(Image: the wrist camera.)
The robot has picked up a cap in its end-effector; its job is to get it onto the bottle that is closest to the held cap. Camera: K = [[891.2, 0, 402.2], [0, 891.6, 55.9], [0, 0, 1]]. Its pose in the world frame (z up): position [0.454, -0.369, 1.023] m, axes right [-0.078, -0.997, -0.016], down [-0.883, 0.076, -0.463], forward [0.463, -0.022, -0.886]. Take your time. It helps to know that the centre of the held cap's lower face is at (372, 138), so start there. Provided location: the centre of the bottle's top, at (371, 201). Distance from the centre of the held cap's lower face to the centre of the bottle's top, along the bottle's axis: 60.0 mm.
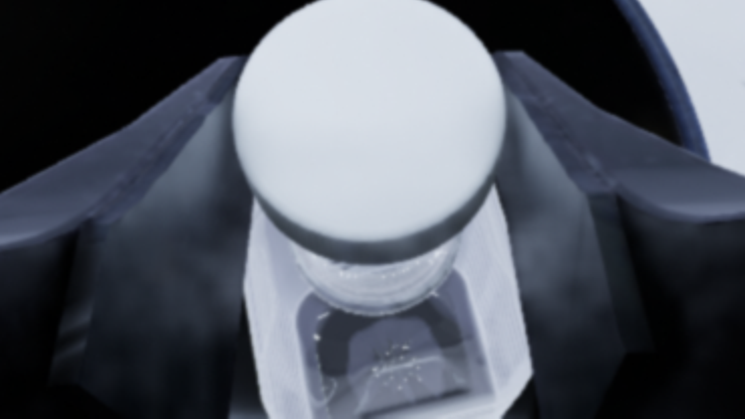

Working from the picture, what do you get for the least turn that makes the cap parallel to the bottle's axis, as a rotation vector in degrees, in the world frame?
[0, 0, 0]

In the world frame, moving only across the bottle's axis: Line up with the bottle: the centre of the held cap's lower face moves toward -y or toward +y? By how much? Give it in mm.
+y, 2 mm

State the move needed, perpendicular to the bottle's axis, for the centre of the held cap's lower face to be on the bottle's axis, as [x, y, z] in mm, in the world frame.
[9.9, 2.4, 0.0]

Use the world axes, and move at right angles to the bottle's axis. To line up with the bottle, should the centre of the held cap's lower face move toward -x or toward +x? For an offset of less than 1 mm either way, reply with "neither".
+x

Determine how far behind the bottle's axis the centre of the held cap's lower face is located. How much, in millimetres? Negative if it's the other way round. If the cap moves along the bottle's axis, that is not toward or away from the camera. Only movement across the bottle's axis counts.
-10

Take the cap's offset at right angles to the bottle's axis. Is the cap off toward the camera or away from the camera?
toward the camera
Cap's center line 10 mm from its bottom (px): (369, 112)
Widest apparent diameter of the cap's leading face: 257 px
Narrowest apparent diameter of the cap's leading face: 238 px
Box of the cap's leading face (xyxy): [244, 26, 501, 266]
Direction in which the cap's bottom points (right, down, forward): [0.01, 0.46, 0.89]
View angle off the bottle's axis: 19°
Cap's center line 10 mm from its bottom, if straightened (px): (369, 111)
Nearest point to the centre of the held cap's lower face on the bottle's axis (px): (353, 81)
